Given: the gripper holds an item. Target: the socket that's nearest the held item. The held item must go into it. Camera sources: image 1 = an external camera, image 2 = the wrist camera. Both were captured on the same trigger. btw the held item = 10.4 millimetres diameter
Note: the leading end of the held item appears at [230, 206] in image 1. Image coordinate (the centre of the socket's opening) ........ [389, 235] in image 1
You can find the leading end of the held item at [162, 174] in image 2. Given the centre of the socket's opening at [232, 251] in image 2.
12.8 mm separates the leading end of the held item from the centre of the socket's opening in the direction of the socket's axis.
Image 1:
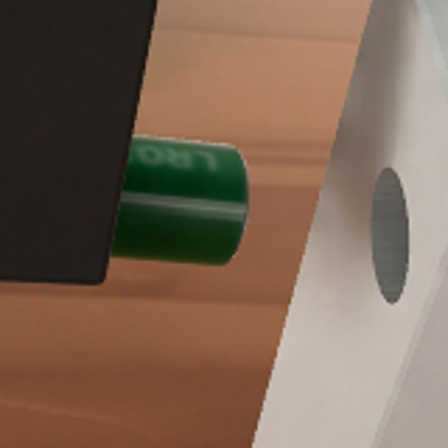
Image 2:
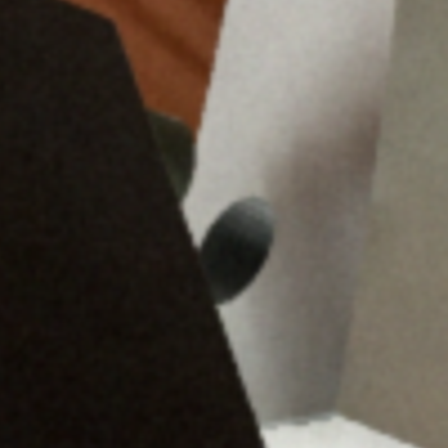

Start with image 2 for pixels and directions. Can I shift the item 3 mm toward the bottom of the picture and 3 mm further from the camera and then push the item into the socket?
Not yet. Tilt the item's rear end 9 deg toward the top of the picture and 5 deg further from the camera, pivoting on its leading end. Then make that move, and push it straight in.
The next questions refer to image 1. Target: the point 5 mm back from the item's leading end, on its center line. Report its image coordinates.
[174, 200]
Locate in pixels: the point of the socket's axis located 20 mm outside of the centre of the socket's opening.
[153, 242]
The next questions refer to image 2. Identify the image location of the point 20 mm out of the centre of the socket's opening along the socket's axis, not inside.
[67, 163]
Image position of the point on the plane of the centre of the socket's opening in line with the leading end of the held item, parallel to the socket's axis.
[266, 230]
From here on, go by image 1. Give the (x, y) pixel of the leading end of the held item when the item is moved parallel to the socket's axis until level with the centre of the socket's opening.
[376, 202]
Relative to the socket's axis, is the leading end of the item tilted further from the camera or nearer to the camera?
further
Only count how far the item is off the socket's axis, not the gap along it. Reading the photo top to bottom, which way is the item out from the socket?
Toward the top
